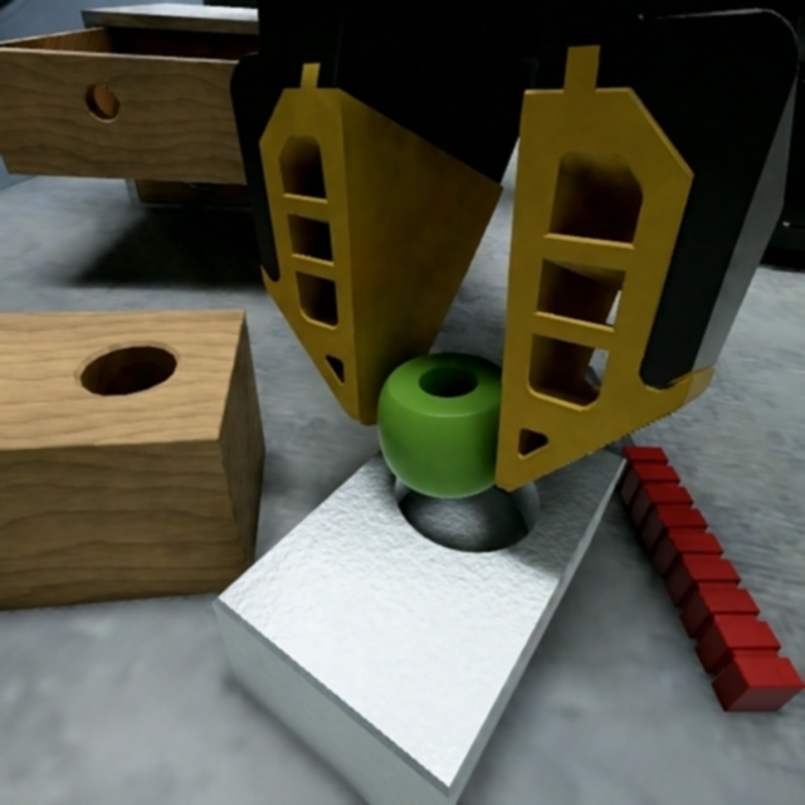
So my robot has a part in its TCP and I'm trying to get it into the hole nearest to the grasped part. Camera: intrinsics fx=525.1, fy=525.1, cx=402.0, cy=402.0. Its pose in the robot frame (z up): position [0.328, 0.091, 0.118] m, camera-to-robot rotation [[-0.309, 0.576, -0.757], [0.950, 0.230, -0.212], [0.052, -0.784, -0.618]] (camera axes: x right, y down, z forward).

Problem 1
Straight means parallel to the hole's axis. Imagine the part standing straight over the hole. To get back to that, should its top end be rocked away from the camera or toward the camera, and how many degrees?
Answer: Toward the camera, 3 degrees.

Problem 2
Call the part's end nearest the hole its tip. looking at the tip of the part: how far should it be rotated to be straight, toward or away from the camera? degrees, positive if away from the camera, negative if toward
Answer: +3°

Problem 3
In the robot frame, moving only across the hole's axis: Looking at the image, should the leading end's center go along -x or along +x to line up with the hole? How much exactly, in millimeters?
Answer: +x, 1.2 mm

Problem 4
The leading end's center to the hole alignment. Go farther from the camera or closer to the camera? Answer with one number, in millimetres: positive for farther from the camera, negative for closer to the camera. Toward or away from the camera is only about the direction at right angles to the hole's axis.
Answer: -1.7

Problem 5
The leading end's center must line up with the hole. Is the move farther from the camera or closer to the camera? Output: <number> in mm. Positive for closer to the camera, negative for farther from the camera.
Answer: 1.7

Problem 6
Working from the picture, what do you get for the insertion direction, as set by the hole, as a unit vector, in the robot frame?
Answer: [0.00, 0.00, -1.00]

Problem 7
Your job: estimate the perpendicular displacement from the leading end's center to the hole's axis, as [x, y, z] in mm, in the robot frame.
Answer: [1.2, 5.1, 0.0]

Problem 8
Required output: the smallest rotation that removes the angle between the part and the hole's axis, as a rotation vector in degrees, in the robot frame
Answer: [-7, 2, 0]

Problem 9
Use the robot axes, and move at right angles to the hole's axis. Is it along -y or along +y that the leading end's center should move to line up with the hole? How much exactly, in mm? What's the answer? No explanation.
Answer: +y, 5.1 mm

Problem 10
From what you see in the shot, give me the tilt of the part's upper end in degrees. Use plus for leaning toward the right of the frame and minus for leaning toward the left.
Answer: -7°

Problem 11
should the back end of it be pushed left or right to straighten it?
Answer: right
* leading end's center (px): (448, 459)
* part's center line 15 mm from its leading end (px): (448, 401)
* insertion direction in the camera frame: [-0.05, 0.78, 0.62]

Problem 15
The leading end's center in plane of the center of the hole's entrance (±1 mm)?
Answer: no
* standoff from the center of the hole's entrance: 6.9 mm
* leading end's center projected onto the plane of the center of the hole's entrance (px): (445, 482)
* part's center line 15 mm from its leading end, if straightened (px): (457, 404)
